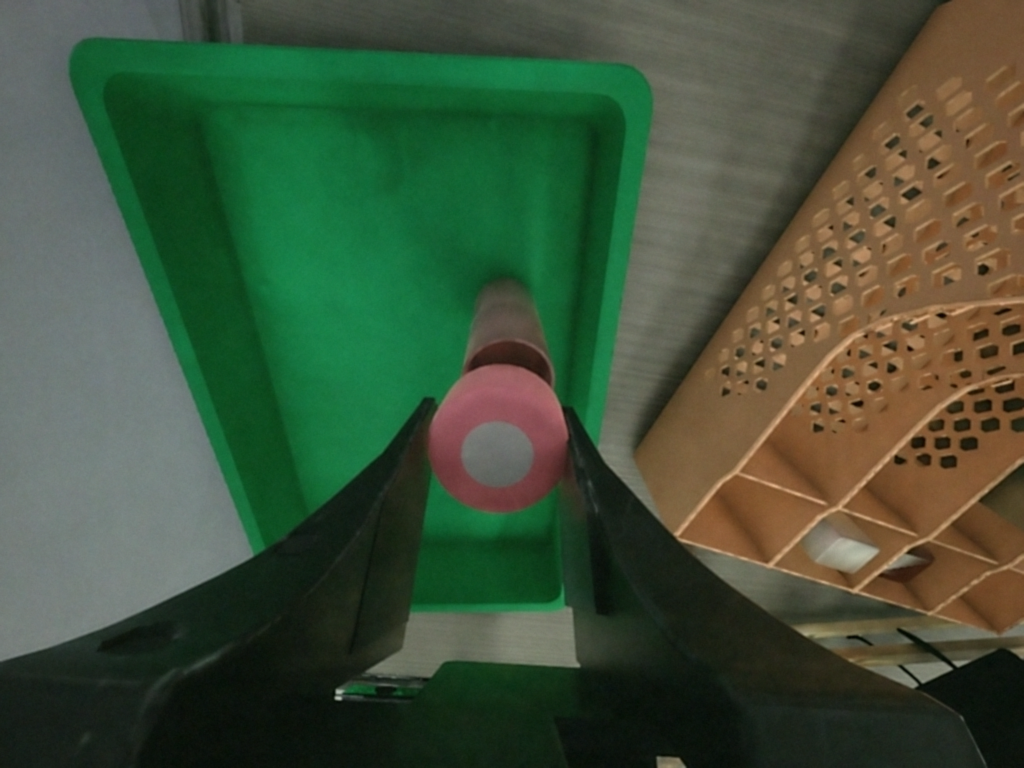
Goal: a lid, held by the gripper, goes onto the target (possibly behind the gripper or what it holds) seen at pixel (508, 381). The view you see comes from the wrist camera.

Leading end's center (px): (501, 423)
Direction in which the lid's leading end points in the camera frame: [0.02, -0.28, 0.96]
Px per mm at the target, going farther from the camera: 2.0
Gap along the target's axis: 35 mm
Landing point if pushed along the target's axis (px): (501, 380)
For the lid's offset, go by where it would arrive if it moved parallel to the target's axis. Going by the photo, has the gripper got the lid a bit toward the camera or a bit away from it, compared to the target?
A bit toward the camera, 1 mm.
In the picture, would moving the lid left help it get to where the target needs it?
No
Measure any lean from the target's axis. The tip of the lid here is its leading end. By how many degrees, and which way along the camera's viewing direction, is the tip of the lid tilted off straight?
11° away from the camera
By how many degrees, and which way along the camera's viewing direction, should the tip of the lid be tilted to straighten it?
11° toward the camera
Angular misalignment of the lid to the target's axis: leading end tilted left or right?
Right
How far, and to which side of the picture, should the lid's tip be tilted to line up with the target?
3° to the left
